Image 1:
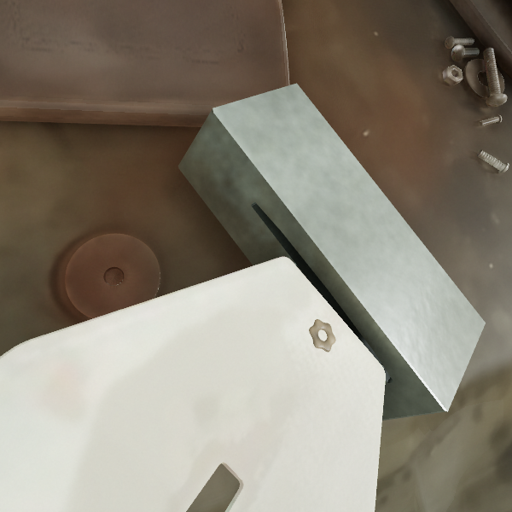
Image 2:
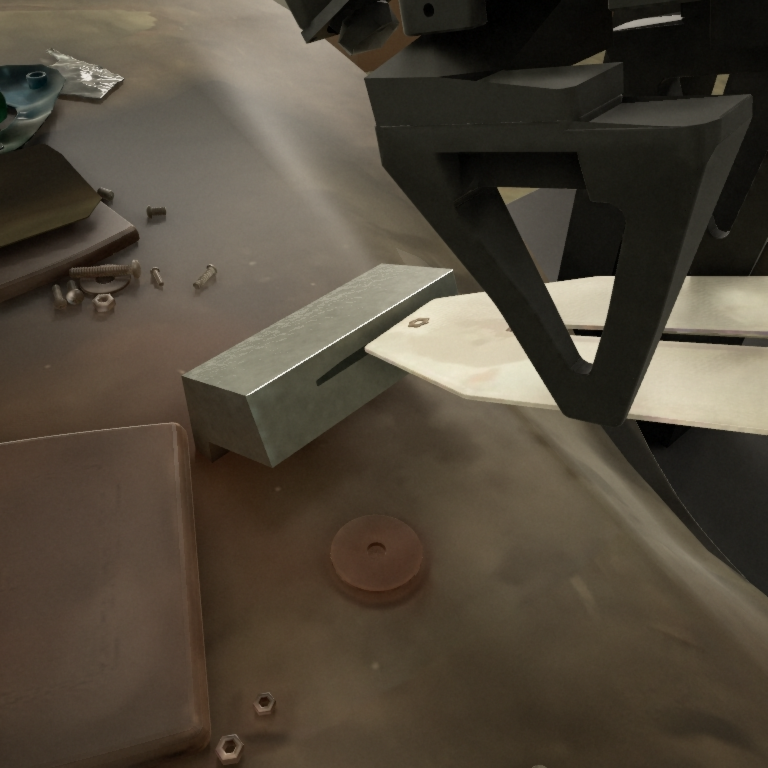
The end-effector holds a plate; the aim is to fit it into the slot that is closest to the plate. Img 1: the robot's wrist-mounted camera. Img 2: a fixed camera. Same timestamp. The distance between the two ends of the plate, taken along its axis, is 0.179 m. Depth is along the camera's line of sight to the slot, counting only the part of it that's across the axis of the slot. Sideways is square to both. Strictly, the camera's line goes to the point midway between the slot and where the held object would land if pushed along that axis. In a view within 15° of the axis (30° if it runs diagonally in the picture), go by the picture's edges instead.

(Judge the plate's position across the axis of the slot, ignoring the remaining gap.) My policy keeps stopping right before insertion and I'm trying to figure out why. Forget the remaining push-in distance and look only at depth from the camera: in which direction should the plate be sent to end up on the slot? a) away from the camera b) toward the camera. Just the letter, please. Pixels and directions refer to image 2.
b
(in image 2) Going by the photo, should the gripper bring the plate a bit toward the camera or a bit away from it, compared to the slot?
A bit toward the camera, 1.4 mm.
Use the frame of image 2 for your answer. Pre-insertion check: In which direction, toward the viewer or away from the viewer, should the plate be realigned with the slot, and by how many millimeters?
Toward the viewer, 1.4 mm
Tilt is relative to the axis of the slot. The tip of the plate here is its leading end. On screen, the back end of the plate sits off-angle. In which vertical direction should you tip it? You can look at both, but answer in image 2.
Down
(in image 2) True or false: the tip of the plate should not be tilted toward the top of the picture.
False
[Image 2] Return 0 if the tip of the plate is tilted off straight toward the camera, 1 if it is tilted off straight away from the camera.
0
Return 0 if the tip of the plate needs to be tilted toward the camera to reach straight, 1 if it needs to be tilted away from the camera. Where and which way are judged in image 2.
1
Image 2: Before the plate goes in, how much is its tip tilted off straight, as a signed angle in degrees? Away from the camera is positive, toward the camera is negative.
-4°
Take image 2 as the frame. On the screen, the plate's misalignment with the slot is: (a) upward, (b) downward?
(a) upward
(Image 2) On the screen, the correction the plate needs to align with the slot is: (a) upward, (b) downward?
(b) downward
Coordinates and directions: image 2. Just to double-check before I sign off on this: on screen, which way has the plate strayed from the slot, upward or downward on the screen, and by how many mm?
Upward, 6.1 mm
